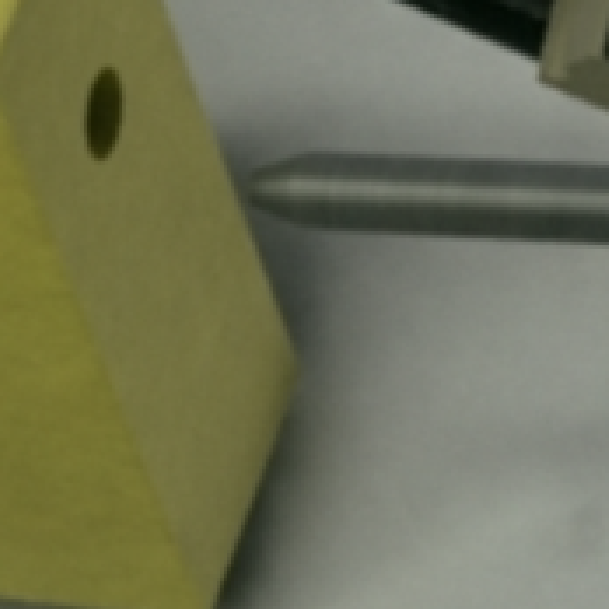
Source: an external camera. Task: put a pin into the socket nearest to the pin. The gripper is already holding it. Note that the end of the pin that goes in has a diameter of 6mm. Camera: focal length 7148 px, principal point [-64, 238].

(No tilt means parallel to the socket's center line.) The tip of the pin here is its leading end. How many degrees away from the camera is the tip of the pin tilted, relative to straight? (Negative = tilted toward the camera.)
6°
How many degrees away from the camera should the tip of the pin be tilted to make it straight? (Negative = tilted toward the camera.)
-6°
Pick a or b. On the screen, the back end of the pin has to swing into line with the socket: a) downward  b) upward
a
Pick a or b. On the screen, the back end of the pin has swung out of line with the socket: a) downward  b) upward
b
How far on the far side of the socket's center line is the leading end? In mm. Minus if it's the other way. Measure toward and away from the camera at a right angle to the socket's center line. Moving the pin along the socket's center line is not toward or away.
-2.5
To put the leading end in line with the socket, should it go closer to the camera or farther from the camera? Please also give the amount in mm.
farther, 2.5 mm
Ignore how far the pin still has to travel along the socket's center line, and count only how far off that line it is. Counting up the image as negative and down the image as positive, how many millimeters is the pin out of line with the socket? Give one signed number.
+4.4 mm
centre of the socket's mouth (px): [104, 113]
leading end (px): [252, 187]
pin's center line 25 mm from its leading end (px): [556, 201]
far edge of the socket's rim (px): [122, 115]
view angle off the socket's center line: 68°
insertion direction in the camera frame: [-0.91, -0.10, 0.40]
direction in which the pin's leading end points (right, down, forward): [-0.86, -0.05, 0.50]
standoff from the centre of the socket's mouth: 13.6 mm
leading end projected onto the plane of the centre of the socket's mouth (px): [85, 170]
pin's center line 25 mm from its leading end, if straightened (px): [569, 220]
